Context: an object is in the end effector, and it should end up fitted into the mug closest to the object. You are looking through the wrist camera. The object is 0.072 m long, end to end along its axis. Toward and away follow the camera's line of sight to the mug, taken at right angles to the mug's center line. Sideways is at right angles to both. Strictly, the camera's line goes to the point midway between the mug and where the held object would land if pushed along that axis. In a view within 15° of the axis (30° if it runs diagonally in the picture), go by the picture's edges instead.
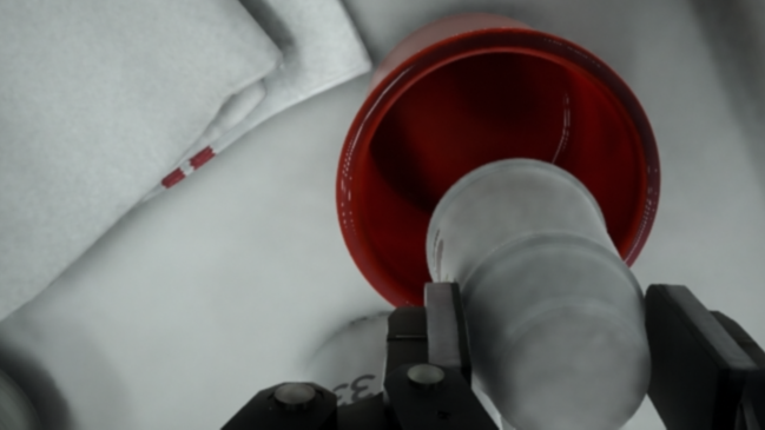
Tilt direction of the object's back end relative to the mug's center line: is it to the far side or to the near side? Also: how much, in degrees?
near side, 4 degrees
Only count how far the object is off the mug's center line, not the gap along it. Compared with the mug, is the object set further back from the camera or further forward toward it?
Further back
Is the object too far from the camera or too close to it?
Too far from the camera, by 4.8 mm.
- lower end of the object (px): (515, 245)
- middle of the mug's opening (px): (497, 193)
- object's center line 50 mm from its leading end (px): (551, 329)
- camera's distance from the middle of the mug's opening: 23.9 cm
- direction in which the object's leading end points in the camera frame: [-0.02, -0.25, 0.97]
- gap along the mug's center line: 25.8 mm
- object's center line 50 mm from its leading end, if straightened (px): (555, 345)
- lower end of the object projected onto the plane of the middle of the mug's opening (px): (501, 208)
